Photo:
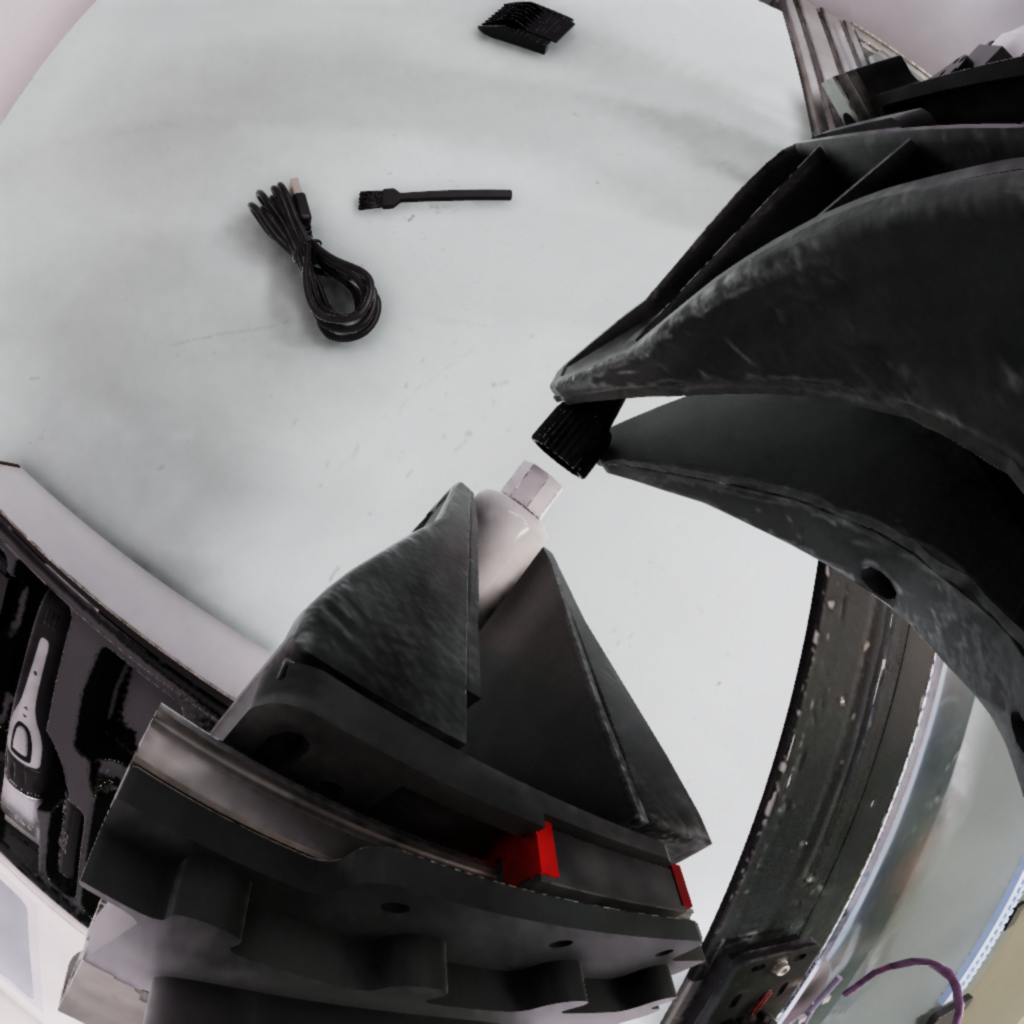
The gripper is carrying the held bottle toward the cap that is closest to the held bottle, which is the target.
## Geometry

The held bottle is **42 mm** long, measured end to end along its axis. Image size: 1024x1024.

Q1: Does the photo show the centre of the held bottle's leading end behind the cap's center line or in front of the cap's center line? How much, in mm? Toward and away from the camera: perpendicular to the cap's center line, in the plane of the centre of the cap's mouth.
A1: Hard to tell from this view: somewhere between 3.0 mm in front and 8.0 mm behind. I'd look again from closer, or from another side.
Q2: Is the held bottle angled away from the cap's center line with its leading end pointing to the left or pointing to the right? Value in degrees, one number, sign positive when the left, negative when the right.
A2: 2
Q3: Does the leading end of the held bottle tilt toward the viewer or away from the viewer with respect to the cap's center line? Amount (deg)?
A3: 7° away
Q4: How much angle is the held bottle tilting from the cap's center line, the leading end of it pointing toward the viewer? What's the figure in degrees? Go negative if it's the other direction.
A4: -7
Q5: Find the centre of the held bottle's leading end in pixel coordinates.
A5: [543, 475]
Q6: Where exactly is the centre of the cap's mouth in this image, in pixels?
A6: [557, 458]
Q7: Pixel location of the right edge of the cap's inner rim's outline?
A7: [579, 476]
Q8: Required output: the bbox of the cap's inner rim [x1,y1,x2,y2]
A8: [534, 440, 579, 476]
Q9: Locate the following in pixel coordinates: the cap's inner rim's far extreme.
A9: [555, 460]
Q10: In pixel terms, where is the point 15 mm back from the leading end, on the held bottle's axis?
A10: [506, 525]
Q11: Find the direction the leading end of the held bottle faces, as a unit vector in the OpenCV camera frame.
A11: [0.60, -0.80, 0.09]
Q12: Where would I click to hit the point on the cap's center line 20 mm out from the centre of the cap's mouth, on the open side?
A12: [503, 525]
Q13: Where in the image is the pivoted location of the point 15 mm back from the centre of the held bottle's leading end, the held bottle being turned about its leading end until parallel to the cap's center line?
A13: [504, 524]
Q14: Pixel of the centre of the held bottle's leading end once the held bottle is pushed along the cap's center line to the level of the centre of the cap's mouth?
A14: [555, 459]
